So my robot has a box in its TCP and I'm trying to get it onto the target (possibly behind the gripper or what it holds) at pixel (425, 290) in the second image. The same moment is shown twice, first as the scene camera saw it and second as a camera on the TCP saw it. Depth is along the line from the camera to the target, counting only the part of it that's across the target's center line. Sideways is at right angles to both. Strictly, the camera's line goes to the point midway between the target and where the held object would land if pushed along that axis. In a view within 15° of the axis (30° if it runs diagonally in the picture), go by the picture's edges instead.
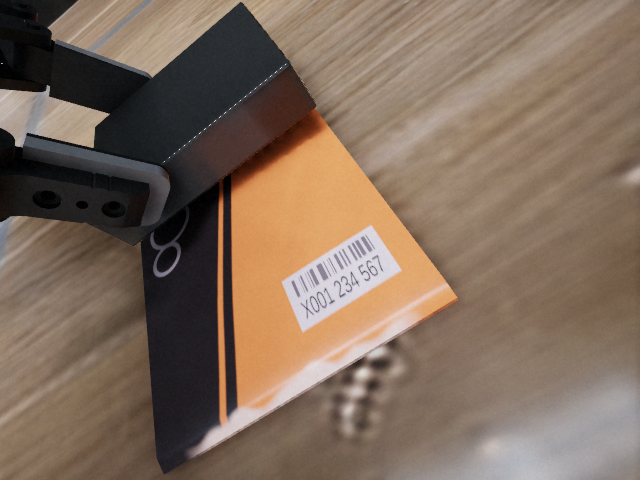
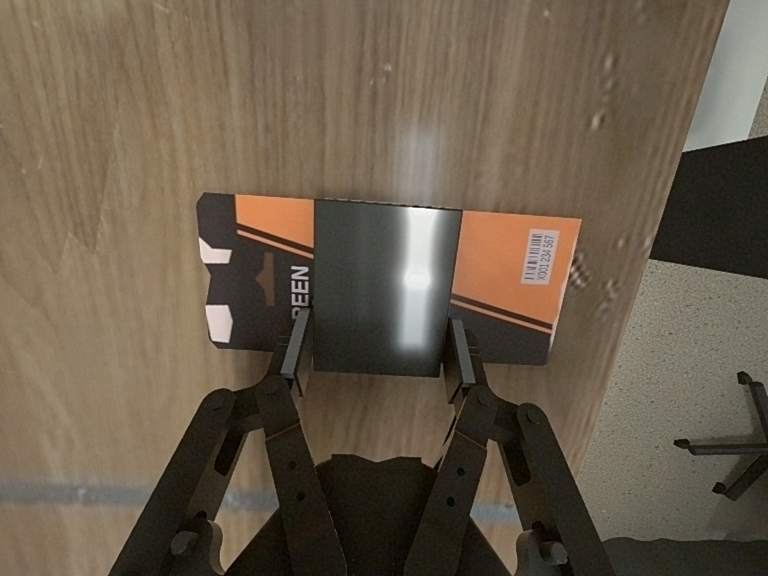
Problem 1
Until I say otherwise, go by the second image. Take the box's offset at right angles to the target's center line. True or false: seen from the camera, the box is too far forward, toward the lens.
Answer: True
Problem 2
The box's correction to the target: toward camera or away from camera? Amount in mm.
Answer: Away from camera, 12.9 mm.
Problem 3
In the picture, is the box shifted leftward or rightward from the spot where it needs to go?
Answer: It's shifted leftward.
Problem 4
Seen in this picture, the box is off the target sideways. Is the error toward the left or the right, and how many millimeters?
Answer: Toward the left, 21.9 mm
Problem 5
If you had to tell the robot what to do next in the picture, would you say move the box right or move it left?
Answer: I'd say move it right.
